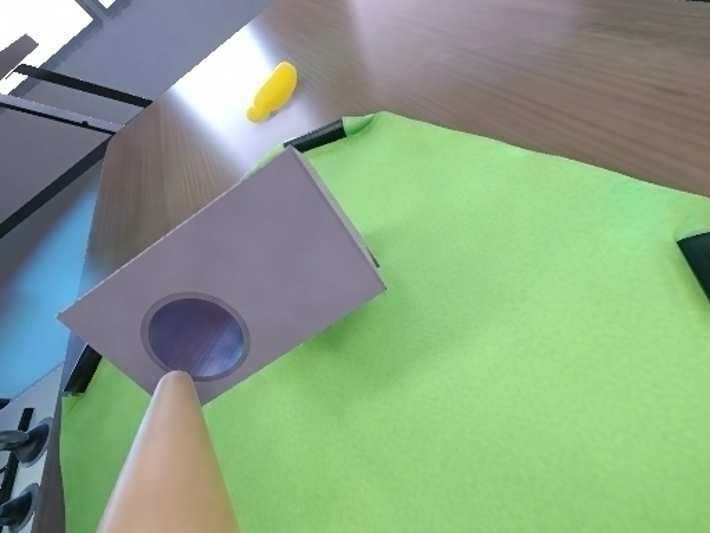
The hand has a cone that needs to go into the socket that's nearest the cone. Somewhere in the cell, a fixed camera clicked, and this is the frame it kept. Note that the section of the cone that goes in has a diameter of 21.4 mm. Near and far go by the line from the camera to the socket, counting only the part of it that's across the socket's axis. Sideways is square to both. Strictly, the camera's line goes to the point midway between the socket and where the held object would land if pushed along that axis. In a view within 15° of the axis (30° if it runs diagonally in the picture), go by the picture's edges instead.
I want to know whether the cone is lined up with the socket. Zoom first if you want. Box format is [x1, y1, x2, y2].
[0, 93, 440, 533]
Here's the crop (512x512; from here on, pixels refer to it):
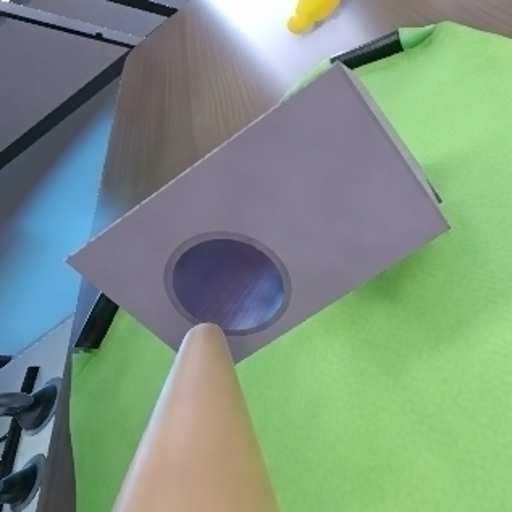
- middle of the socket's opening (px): (229, 286)
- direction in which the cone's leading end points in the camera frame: [-0.43, -0.51, 0.74]
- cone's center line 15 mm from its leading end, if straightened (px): (149, 399)
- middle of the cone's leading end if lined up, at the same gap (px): (204, 317)
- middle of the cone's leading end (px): (204, 327)
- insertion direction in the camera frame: [-0.09, -0.31, 0.94]
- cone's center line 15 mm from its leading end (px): (199, 406)
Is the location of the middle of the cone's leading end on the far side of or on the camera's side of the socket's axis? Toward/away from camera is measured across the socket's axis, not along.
far side
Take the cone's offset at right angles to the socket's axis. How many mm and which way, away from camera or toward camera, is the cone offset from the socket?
1.9 mm away from the camera.
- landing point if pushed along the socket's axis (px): (229, 295)
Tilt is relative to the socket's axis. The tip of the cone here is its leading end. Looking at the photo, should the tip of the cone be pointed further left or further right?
It should be pointed further right.
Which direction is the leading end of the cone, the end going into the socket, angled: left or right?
left
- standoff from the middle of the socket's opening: 10.1 mm
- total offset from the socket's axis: 2.2 mm
